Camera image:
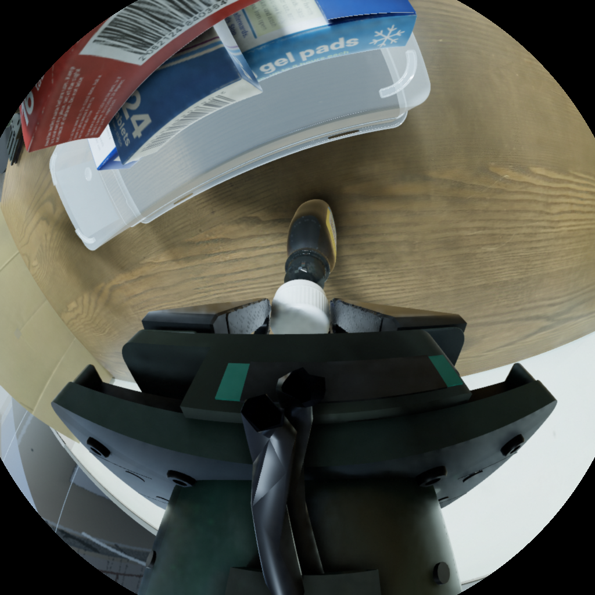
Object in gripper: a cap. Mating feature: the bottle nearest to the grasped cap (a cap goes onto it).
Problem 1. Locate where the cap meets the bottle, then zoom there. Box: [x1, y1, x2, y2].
[230, 260, 350, 380]
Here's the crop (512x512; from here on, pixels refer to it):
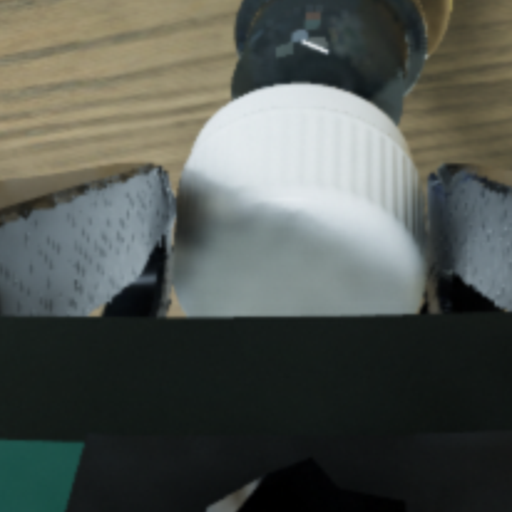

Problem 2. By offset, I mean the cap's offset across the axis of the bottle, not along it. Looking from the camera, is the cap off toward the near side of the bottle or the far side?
Far side

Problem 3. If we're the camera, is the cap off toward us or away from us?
away from us

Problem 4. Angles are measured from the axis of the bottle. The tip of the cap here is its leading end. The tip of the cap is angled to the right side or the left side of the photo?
It is angled to the left side.

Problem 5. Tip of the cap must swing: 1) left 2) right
2

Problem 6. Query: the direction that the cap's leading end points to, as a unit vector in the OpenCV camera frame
[0.03, -0.62, 0.78]

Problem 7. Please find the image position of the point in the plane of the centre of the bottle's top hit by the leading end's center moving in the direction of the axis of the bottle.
(315,113)

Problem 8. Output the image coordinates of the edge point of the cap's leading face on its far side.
(282,252)

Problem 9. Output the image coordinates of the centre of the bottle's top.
(316,99)

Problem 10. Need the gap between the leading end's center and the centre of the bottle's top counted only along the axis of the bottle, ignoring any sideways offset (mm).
13

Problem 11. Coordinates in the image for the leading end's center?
(301,173)

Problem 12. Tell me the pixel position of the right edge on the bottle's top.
(401,119)

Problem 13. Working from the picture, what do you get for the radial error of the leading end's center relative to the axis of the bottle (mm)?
2

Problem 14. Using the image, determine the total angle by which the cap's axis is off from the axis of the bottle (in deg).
8
